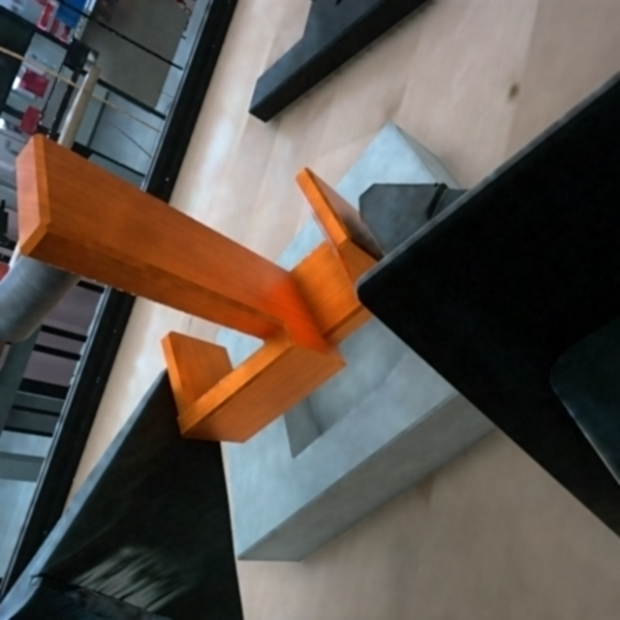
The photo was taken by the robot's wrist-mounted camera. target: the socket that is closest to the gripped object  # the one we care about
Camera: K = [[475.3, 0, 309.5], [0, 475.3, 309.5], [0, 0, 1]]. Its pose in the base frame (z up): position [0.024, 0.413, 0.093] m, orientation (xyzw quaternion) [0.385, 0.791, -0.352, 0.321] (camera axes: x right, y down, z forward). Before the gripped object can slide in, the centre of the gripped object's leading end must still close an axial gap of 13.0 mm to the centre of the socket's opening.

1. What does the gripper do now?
Tilt the gripped object's tail end 17° to the far side, pivoting on its leading end. Then guide it straight in.
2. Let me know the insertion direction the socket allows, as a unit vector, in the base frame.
[0.00, 0.00, -1.00]
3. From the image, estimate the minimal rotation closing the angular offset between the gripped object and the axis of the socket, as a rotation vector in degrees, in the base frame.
[15, 7, 0]
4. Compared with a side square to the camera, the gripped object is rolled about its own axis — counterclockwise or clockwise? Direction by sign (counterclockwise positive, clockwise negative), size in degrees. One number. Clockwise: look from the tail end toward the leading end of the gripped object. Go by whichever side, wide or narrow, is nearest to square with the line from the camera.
-35
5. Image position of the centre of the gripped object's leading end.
(305, 334)
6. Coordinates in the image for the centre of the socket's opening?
(348, 348)
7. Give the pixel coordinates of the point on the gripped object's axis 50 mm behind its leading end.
(97, 249)
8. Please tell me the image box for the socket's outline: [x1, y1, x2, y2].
[275, 235, 438, 457]
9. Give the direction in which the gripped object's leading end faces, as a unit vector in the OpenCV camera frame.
[0.58, 0.28, 0.76]
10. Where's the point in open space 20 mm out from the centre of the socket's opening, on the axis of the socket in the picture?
(279, 323)
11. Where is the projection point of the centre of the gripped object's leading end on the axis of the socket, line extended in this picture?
(305, 332)
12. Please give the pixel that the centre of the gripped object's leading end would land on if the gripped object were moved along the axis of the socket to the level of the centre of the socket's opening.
(348, 350)
